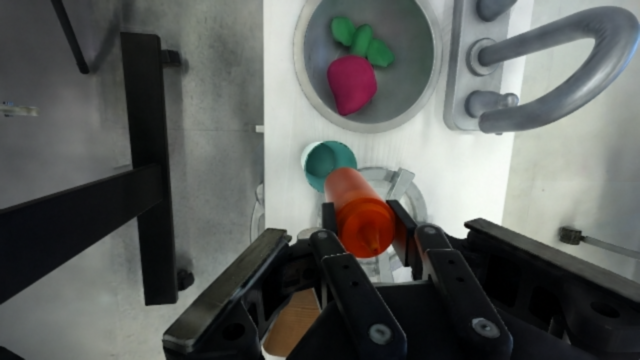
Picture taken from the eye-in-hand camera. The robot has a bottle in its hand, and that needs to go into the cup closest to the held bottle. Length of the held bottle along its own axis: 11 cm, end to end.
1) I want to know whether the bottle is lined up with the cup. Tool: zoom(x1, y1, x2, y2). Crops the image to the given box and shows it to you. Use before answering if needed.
zoom(280, 140, 440, 300)
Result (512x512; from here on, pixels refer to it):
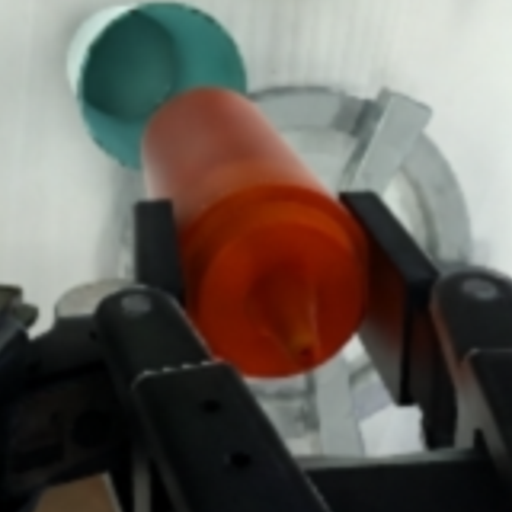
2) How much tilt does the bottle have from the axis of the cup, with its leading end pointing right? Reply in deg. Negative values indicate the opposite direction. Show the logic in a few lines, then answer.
Leading end at [205, 150]
50 mm back along its center line: [238, 216]
If it were straight, that would be at [267, 199]
The difference has a component of 28.3 px left
At about 4.76 px/mm, that's 28.3 / 4.76 = 5.9 mm
Its rear end leans asin(5.9 / 50) = 7° that way, so its leading end points right
Answer: 7
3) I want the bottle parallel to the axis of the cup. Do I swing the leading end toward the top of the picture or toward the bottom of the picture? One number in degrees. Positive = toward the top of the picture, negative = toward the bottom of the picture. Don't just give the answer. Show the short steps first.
Leading end at [205, 150]
50 mm back along its center line: [238, 216]
If it were straight, that would be at [267, 199]
The difference has a component of 15.9 px toward the bottom of the picture
At about 4.78 px/mm, that's 15.9 / 4.78 = 3.3 mm
Its rear end leans asin(3.3 / 50) = 4° that way, so its leading end points toward the top of the picture
Answer: -4
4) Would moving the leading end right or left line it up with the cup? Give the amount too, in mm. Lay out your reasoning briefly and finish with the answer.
Leading end at [205, 150], cup at [163, 89]
Gap along the axis ≈ 18.9 mm
Pushed straight in, it lands at [188, 136]
Its miss has a component of 25.5 px right
Scale that way ≈ 3.56 px/mm
Offset = 25.5 / 3.56 = 7.2 mm
Answer: 7.2 mm left
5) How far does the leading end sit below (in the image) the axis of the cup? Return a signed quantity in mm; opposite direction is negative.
13.3
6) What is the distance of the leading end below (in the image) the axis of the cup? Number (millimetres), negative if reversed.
13.3
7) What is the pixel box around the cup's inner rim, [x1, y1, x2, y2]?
[82, 6, 243, 170]
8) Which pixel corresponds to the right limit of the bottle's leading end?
[271, 149]
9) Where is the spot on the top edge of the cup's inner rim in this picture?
[164, 6]
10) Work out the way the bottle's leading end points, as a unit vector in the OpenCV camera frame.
[-0.05, -0.24, 0.97]
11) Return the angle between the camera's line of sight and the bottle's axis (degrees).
17
